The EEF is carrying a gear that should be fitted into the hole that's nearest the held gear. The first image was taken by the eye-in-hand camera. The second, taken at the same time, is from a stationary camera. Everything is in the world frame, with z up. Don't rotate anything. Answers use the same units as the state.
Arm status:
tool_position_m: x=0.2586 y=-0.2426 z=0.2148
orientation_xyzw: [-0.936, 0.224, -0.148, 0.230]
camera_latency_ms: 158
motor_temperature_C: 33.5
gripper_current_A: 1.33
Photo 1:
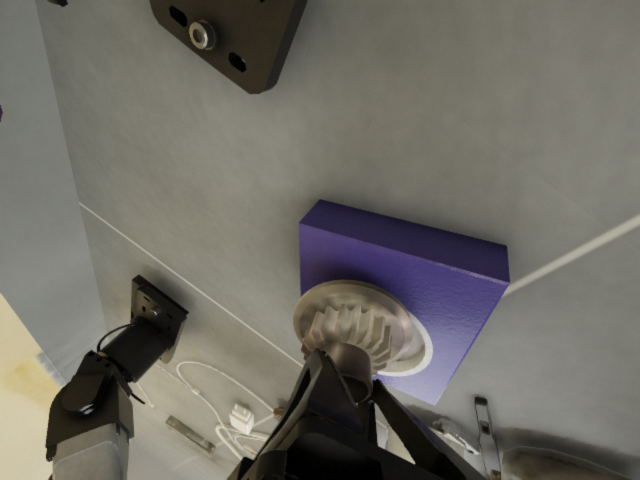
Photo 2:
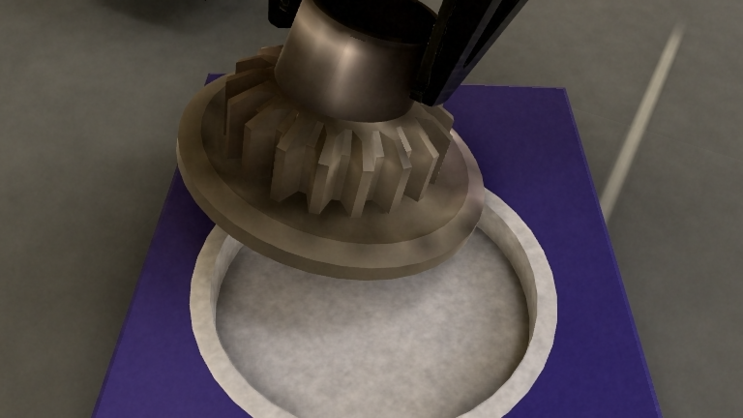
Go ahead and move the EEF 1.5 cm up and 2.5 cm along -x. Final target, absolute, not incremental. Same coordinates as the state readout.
x=0.2336 y=-0.2426 z=0.2298
